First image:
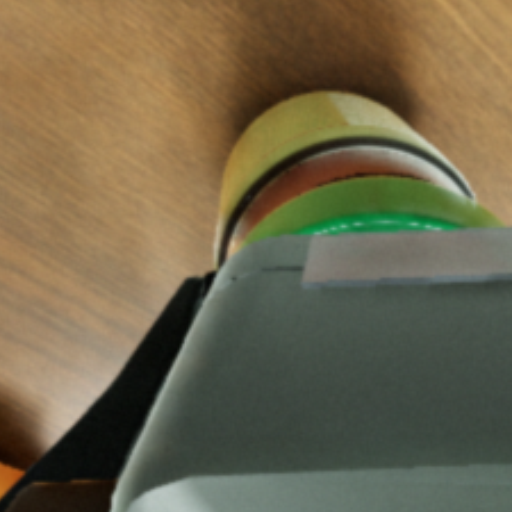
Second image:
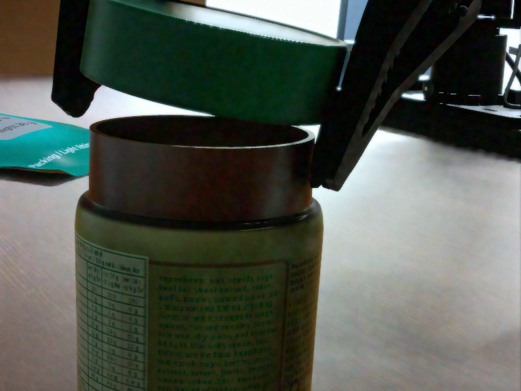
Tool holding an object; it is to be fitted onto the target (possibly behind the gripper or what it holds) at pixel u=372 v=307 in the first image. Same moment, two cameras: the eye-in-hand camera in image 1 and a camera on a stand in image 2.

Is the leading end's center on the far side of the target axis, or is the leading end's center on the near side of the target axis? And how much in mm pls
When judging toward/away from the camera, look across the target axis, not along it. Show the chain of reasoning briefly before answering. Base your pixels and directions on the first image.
The first image: leading end at (380, 335), target at (372, 307)
The second image: leading end at (206, 92), target at (203, 129)
Let g be the gap along the axis, d the offset away from the first image's camera, and s the offset to the right in the first image
s ≈ -0.5 mm
In the first image it looks 5.7 mm out along the axis: 0.49 g + 0.87 d = 5.7
In the second image it looks 9.7 mm out along the axis: 0.99 g + 0.14 d + 0.01 s = 9.7
Solving: g = 9.6 mm, d = 1.1 mm
Final answer: far side, 1.1 mm

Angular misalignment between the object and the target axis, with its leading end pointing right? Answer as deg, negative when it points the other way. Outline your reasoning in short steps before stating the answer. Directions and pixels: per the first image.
Leading end at (380, 335)
10 mm back along its center line: (382, 363)
If it were straight, that would be at (390, 361)
The difference has a component of 8.8 px left
At about 5.43 px/mm, that's 8.8 / 5.43 = 1.6 mm
Its tail end leans asin(1.6 / 10) = 9° that way, so its leading end points right
Final answer: 9

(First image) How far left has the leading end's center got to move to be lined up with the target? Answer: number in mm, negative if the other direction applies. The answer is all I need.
-0.5
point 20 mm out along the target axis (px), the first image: (391, 356)
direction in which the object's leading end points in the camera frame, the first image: [-0.02, -0.34, 0.94]
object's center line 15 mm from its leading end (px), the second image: (217, 36)
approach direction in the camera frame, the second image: [-0.04, 0.98, 0.21]
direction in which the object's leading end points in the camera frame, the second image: [-0.21, 0.95, 0.24]
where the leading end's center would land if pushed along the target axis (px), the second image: (205, 129)
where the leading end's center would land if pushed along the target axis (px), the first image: (372, 312)

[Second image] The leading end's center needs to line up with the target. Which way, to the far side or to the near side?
near side
